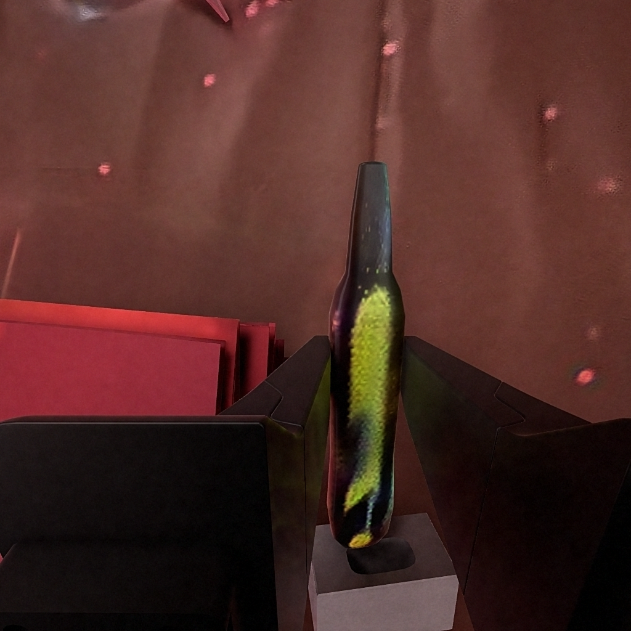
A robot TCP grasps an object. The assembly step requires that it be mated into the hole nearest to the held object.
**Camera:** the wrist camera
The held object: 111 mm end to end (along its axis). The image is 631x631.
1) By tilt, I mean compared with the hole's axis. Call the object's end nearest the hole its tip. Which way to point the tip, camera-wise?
Toward the camera.
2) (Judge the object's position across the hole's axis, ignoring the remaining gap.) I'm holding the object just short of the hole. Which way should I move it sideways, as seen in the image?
Right.
